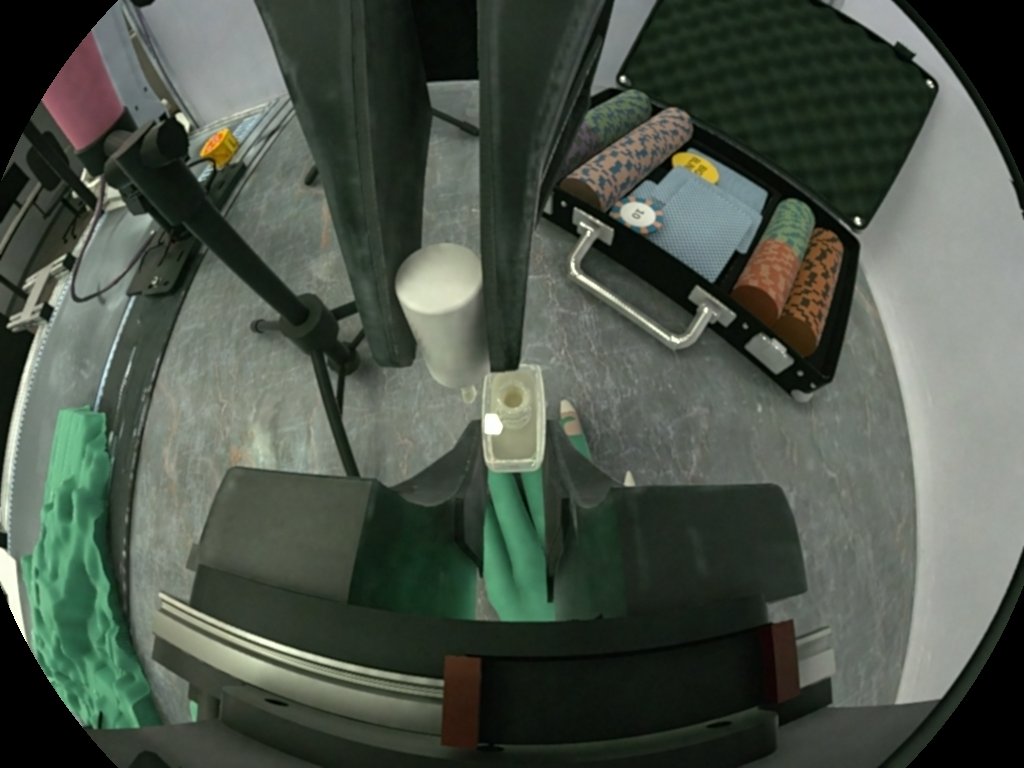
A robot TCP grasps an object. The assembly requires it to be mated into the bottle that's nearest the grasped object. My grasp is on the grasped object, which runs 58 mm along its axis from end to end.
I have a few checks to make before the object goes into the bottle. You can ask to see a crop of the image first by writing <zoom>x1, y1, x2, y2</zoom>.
<zoom>390, 300, 580, 490</zoom>
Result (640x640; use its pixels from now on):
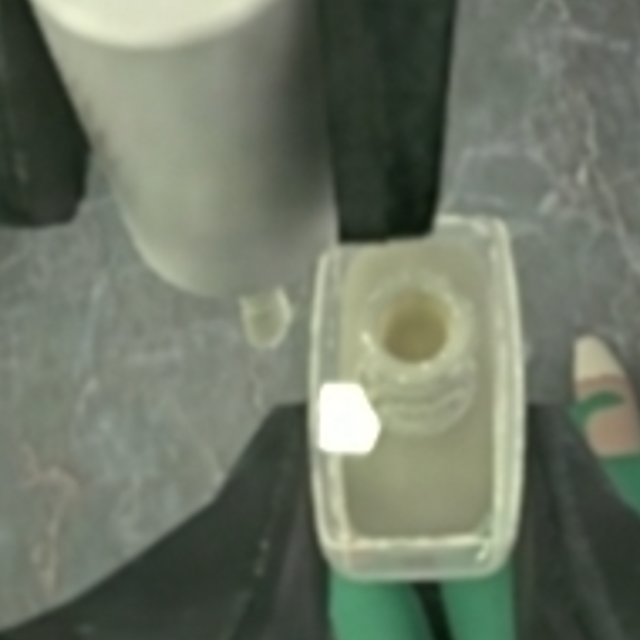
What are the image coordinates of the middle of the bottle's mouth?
(414, 326)
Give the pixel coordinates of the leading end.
(271, 335)
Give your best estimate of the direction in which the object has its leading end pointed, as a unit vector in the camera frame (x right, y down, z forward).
[-0.01, 0.39, 0.92]
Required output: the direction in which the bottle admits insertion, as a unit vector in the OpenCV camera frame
[0.03, 0.34, 0.94]
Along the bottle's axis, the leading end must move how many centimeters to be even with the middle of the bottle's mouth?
0.15 cm
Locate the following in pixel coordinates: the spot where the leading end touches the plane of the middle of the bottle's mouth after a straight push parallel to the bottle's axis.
(273, 341)
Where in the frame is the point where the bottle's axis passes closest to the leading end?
(414, 320)
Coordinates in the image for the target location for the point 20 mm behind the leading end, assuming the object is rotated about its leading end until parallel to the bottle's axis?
(236, 254)
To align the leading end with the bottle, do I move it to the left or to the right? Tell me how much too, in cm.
1.27 cm right
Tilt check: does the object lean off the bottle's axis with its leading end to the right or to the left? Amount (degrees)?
3 deg left
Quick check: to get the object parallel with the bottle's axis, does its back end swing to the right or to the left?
Left
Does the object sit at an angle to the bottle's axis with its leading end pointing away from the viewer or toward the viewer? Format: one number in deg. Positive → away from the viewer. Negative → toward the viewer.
-3
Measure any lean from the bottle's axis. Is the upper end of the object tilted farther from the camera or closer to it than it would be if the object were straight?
farther
